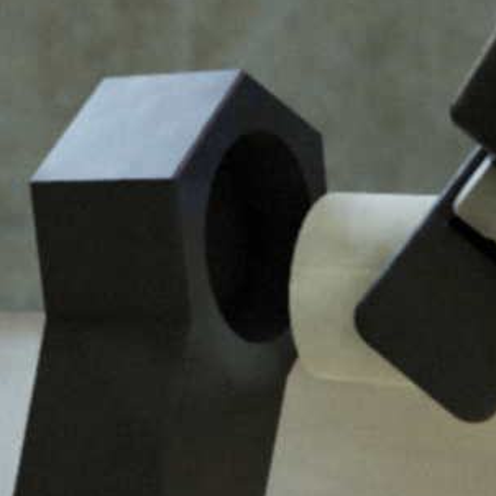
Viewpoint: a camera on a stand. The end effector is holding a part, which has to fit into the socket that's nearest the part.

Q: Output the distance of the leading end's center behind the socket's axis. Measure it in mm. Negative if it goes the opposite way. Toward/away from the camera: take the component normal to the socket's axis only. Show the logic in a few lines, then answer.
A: Leading end at [330, 285], socket at [261, 237]
Gap along the axis ≈ 7.5 mm
Pushed straight in, it lands at [283, 284]
Its miss has a component of 22.2 px away from the viewer
Scale that way ≈ 3.58 px/mm
Offset = 22.2 / 3.58 = 6.2 mm
=> 6.2

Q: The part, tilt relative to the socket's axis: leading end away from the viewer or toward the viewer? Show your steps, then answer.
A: If it were straight, the part would be seen about 62° from end-on
It's seen about 66° from end-on
Its back end leans 66 - 62 = 4° away from the viewer, so its leading end points toward the viewer
=> Toward

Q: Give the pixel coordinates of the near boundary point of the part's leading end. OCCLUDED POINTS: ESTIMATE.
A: [289, 286]

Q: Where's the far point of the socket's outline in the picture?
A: [313, 238]

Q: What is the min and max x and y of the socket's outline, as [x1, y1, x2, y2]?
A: [204, 129, 313, 343]

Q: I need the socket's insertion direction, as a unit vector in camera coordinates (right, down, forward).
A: [-0.80, -0.01, 0.60]

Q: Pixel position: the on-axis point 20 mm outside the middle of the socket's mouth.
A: [392, 237]

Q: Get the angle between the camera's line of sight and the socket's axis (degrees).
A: 60

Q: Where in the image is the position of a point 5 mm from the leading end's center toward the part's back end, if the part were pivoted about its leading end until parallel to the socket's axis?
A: [362, 286]

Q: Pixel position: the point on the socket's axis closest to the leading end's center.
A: [309, 237]
